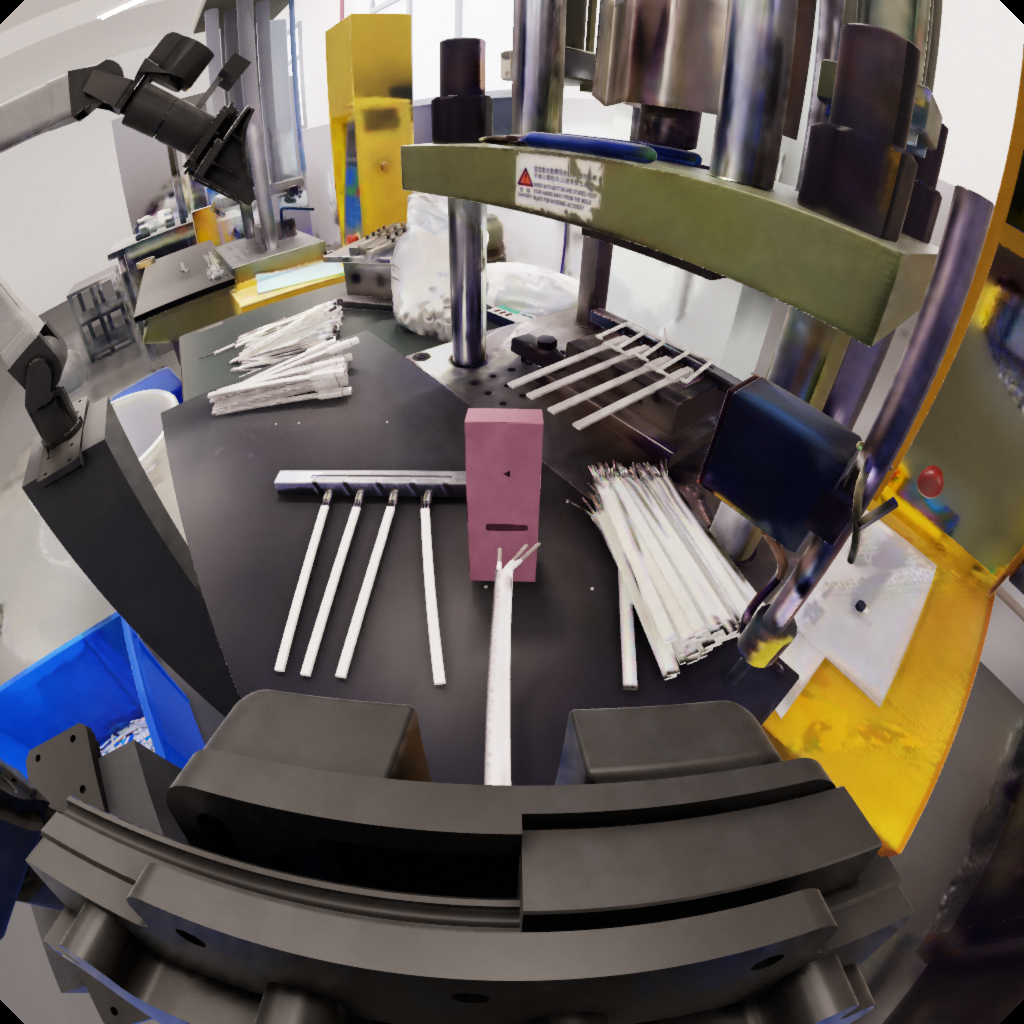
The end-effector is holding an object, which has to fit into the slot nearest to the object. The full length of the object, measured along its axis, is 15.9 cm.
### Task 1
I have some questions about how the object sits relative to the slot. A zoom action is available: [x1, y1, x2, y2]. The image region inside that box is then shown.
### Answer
[400, 430, 620, 650]
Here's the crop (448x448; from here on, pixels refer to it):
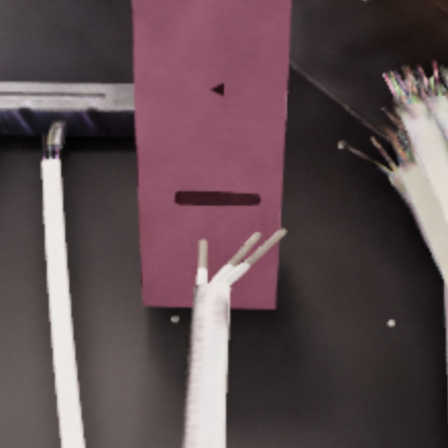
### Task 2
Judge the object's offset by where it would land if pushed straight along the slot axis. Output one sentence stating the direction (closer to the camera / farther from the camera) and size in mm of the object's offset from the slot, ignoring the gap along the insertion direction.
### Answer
The object is 8.3 mm closer to the camera.
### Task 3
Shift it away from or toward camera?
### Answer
Away
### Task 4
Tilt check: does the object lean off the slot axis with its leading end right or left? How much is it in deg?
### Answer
left, 1°
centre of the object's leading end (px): (243,237)
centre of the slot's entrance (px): (217,198)
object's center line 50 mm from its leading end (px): (245,366)
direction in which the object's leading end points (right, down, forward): [0.00, -0.52, 0.85]
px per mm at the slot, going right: 3.4
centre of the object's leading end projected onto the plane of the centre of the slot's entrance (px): (243,175)
